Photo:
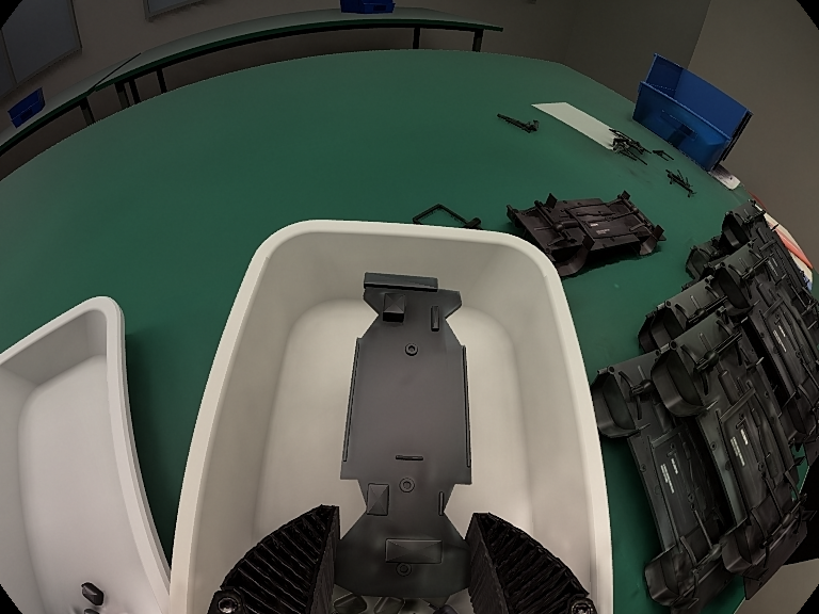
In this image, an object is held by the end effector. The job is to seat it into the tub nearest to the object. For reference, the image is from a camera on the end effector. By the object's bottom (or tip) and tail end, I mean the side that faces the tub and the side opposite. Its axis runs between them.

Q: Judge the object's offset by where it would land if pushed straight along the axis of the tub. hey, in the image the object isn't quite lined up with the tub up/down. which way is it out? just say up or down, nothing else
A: up

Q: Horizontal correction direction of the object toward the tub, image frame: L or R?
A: L

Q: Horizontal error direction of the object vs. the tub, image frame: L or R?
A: R
